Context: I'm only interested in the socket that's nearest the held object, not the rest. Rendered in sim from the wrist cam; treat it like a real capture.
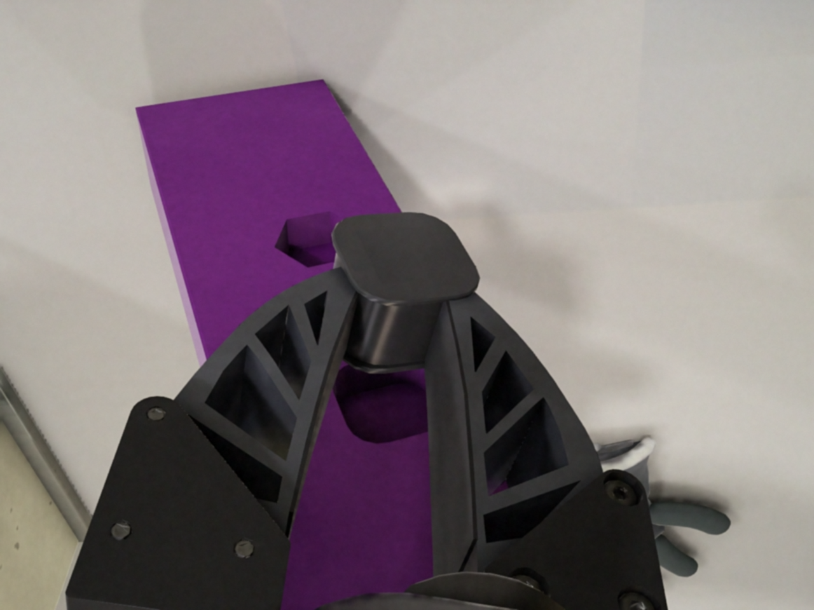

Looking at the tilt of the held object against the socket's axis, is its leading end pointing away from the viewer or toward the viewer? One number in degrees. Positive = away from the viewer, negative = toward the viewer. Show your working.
If it were straight, the held object would be seen about 45° from end-on
It's seen about 47° from end-on
Its tail end leans 47 - 45 = 2° away from the viewer, so its leading end points toward the viewer
Final answer: -2
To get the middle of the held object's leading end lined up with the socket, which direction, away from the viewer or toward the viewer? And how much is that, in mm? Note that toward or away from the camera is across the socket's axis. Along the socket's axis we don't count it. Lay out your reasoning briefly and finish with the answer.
Leading end at (386, 329), socket at (392, 395)
Gap along the axis ≈ 35.6 mm
Pushed straight in, it lands at (384, 434)
Its miss has a component of 39.4 px toward the viewer
Scale that way ≈ 3.13 px/mm
Offset = 39.4 / 3.13 = 12.6 mm
Final answer: 12.6 mm away
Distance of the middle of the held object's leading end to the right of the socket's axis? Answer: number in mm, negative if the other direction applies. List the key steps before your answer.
Leading end at (386, 329), socket at (392, 395)
Gap along the axis ≈ 35.6 mm
Pushed straight in, it lands at (384, 434)
Its miss has a component of 7.3 px to the left
Scale that way ≈ 4.06 px/mm
Offset = 7.3 / 4.06 = 1.8 mm
Final answer: -1.8
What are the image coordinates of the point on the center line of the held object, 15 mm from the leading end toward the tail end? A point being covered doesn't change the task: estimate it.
(400, 276)
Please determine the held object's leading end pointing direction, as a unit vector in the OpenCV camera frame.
[-0.20, 0.73, 0.65]
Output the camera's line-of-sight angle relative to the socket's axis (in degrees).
41
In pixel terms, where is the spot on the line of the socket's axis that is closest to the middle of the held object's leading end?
(396, 289)
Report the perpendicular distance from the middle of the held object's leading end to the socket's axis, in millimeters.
12.7
